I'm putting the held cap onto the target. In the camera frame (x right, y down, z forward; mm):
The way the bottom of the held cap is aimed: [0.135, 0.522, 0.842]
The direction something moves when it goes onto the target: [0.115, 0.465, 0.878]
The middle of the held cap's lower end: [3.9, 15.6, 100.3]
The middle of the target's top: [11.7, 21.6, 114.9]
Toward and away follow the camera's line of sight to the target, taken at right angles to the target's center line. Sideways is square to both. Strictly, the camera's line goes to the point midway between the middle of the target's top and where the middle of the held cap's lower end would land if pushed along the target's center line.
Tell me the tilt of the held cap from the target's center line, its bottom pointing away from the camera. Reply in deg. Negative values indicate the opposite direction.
-4.0
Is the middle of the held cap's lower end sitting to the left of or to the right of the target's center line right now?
Left
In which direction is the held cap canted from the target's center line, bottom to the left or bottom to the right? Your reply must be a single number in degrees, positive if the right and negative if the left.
0.7
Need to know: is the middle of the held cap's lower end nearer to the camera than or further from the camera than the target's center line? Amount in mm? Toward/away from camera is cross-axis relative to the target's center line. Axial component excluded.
Nearer, 0.7 mm
